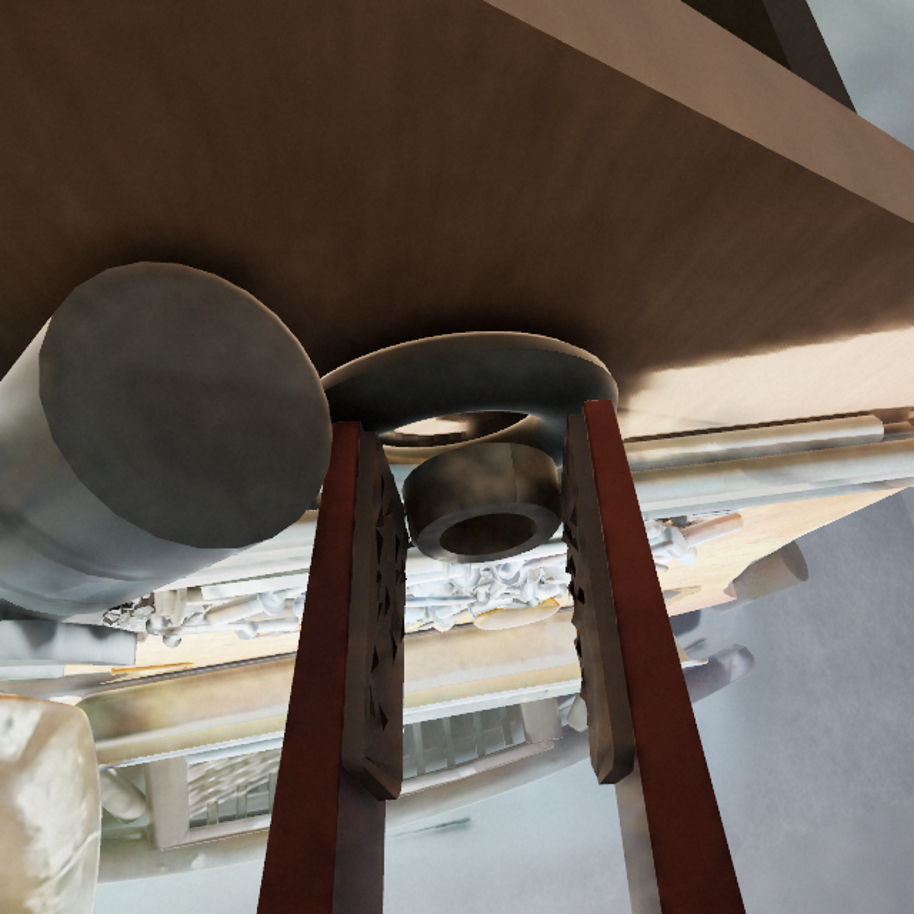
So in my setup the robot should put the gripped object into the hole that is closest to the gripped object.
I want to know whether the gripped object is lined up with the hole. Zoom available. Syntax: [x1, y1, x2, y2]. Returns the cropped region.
[230, 260, 640, 670]
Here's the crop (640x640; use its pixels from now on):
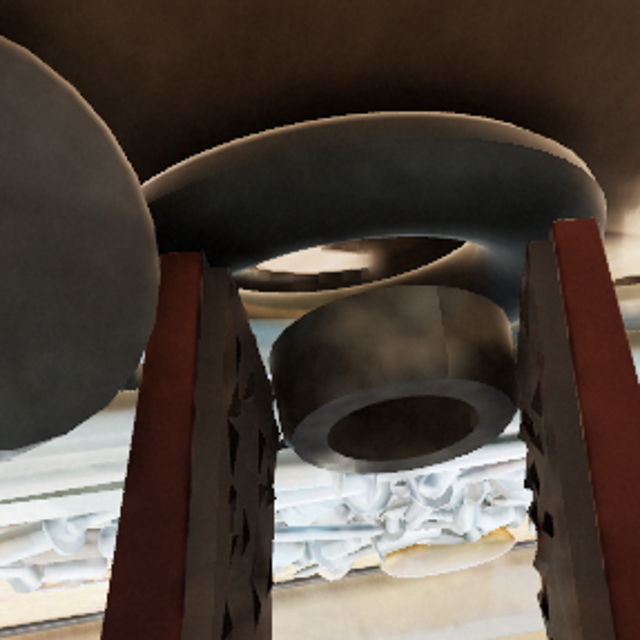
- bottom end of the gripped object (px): [389, 349]
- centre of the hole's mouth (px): [351, 312]
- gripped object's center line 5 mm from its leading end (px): [397, 397]
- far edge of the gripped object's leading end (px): [396, 400]
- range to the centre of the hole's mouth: 10.7 cm
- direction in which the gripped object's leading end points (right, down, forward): [-0.13, -0.86, 0.50]
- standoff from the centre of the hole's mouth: 5.1 mm
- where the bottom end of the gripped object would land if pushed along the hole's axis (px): [380, 299]
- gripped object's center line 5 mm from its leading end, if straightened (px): [398, 400]

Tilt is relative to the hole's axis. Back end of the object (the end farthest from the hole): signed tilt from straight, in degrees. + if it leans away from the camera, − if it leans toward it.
-11°

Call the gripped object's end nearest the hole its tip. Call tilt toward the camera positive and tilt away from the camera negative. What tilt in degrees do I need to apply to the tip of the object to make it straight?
+11°

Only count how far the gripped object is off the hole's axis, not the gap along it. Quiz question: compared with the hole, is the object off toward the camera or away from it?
Toward it

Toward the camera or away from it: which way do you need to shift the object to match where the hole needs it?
Away

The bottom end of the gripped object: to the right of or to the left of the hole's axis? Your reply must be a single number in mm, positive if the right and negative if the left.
3.0

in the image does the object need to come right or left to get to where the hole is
left
